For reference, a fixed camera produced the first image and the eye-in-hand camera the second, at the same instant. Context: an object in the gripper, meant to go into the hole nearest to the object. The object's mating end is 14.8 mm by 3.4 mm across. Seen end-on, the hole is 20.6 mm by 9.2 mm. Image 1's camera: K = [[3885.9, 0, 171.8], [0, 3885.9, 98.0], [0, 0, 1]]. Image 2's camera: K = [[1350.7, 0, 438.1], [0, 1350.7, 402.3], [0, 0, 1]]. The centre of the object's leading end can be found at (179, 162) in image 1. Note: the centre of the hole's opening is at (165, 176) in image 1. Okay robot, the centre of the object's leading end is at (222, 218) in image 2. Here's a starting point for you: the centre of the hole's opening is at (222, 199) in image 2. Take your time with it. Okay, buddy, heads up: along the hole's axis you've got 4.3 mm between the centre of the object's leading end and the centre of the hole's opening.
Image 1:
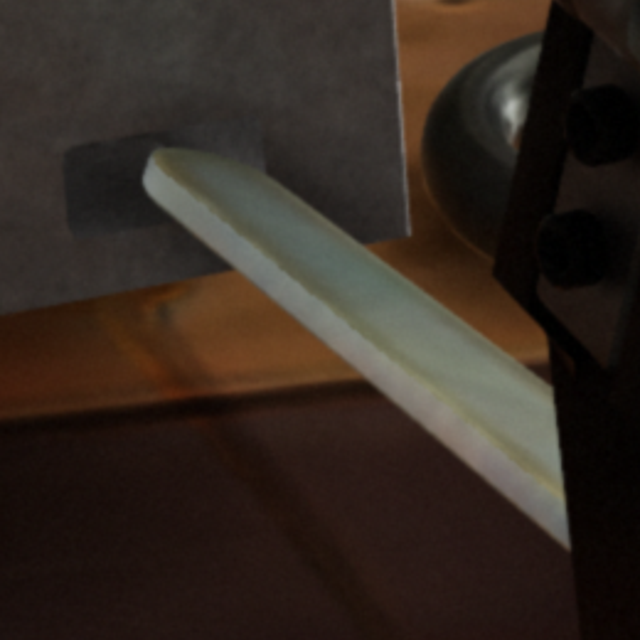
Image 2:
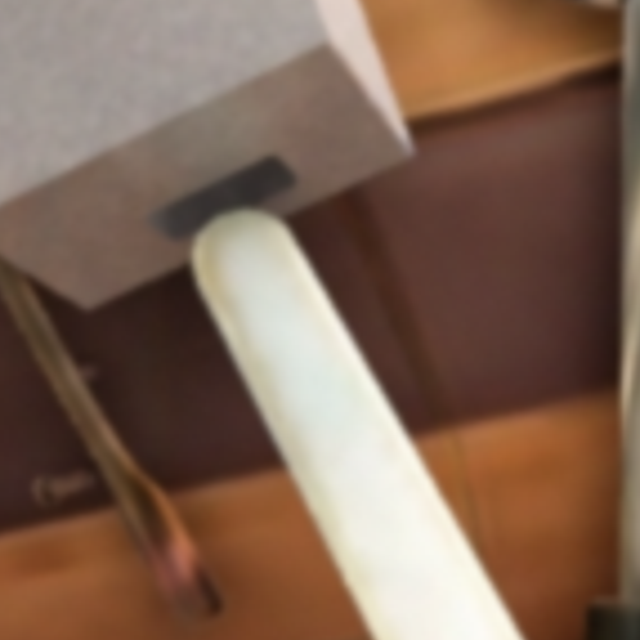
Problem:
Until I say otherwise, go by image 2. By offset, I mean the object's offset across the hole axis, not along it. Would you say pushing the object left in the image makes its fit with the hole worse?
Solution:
Yes

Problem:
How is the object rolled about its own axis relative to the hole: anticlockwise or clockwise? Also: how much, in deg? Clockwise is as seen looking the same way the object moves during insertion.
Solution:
clockwise, 19°

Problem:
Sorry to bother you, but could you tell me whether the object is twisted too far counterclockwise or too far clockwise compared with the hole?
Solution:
Clockwise

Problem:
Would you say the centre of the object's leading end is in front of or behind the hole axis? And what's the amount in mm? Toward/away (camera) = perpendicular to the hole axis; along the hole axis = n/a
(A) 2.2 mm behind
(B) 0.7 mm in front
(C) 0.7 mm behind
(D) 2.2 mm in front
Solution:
D

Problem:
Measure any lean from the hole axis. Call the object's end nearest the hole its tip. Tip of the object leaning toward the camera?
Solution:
Yes

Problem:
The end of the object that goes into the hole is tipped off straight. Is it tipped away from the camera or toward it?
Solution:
toward
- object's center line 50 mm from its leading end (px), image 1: (468, 389)
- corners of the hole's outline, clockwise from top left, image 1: (60, 148), (260, 113), (267, 204), (69, 241)
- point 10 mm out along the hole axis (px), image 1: (203, 200)
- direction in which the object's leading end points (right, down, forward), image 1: [-0.49, -0.37, 0.79]
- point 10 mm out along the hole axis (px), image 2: (241, 261)
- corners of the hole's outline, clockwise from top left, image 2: (140, 217), (275, 152), (302, 182), (174, 243)
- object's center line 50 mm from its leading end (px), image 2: (398, 545)
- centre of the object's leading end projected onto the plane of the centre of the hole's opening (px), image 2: (214, 192)
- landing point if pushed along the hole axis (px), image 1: (163, 153)

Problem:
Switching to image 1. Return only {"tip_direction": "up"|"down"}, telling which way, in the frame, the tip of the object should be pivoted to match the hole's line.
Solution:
{"tip_direction": "down"}

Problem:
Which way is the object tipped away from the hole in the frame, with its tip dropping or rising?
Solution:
rising
